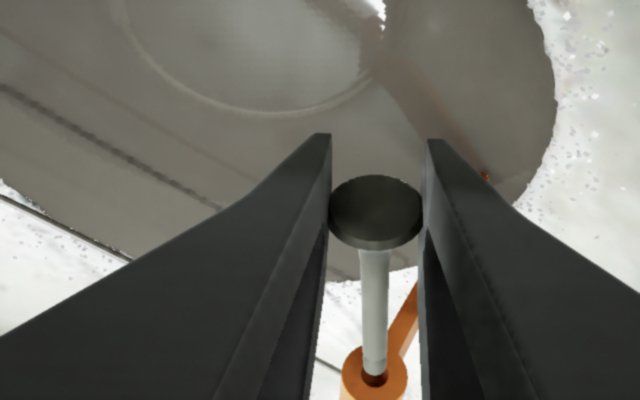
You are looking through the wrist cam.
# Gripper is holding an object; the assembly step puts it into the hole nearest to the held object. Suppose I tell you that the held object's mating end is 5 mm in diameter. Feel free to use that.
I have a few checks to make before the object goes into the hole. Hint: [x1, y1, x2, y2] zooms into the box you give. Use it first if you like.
[290, 240, 450, 400]
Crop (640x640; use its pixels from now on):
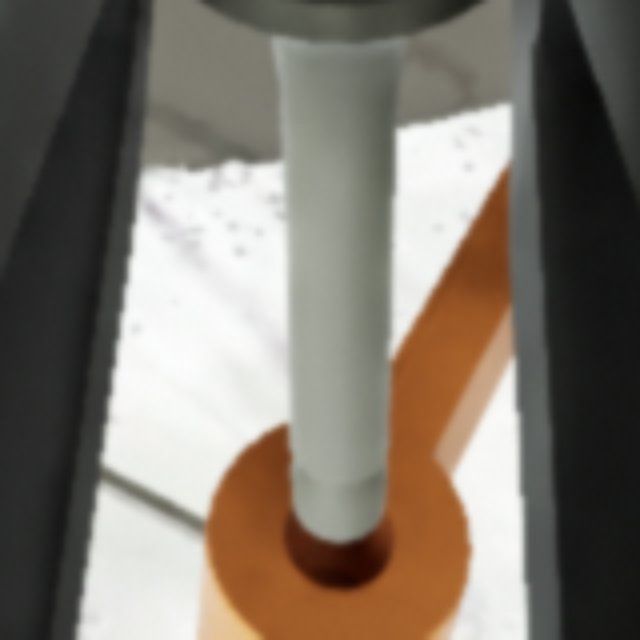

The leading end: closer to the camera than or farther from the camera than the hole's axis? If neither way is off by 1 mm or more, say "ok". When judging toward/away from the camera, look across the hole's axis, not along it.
ok

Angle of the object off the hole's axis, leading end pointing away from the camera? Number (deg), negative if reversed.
-5

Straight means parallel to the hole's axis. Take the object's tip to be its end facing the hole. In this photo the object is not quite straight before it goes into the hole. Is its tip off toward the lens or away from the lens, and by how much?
Toward the lens, 5°

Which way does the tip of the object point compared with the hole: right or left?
Right
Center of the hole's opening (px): (339, 536)
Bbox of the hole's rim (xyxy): [284, 484, 394, 589]
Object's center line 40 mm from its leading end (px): (339, 22)
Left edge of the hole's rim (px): (284, 524)
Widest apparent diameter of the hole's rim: 112 px
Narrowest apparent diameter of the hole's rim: 104 px
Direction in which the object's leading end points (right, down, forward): [0.06, 0.67, 0.74]
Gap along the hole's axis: 0.60 cm
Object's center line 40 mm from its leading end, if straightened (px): (412, 112)
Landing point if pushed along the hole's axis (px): (331, 544)
